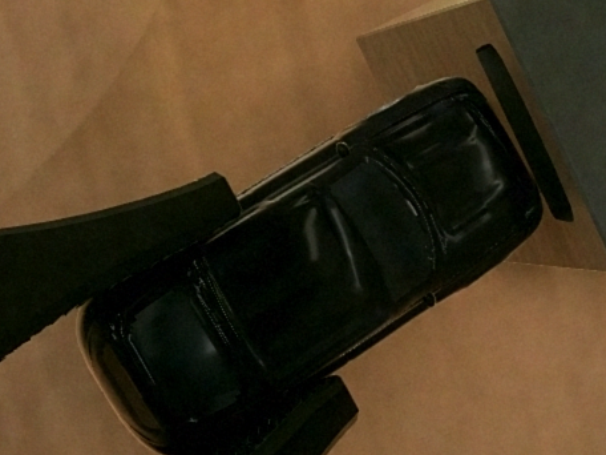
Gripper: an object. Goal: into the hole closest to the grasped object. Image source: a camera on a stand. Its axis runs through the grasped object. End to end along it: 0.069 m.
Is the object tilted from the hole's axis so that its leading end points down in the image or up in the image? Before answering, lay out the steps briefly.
Leading end at (509, 140)
50 mm back along its center line: (219, 323)
If it were straight, that would be at (199, 295)
The difference has a component of 33.6 px down in the image
At about 7.16 px/mm, that's 33.6 / 7.16 = 4.7 mm
Its tail end leans asin(4.7 / 50) = 5° that way, so its leading end points up in the image
Answer: Up

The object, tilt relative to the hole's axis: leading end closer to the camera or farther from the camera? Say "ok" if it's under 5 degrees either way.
ok
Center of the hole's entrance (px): (526, 133)
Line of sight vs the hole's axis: 76 degrees
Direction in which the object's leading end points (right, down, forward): [0.81, -0.51, 0.28]
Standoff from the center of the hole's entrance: 2.8 mm
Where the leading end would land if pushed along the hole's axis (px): (526, 132)
